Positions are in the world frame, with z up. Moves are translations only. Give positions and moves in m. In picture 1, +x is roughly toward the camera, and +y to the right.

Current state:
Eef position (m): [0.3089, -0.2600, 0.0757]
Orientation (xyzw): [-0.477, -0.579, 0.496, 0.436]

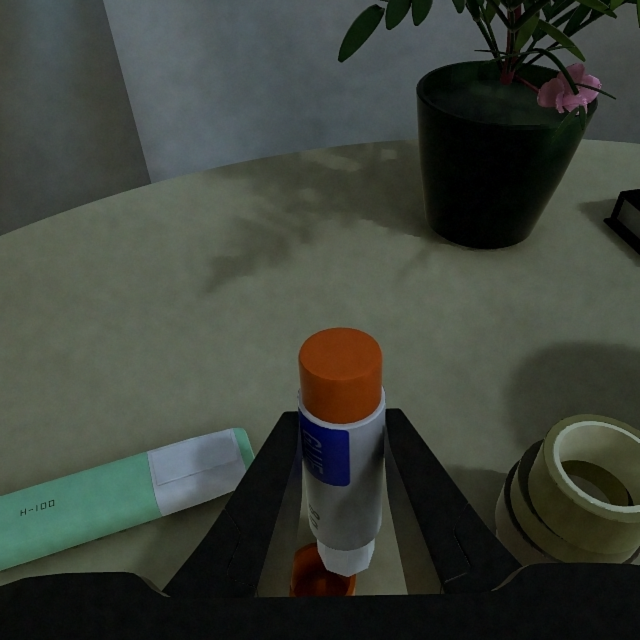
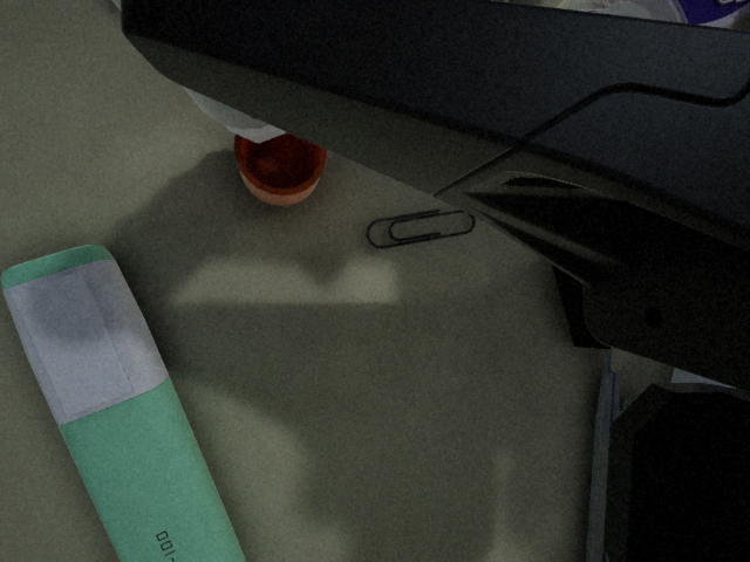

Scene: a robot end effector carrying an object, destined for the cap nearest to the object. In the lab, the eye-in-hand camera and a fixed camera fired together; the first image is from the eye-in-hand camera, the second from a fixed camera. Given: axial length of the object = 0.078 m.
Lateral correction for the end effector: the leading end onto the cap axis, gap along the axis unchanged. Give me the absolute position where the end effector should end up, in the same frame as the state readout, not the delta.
[0.3155, -0.2669, 0.0757]
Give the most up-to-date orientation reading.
[-0.477, -0.579, 0.496, 0.436]
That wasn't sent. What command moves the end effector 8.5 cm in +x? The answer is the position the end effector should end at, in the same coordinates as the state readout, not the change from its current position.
[0.3939, -0.2600, 0.0757]
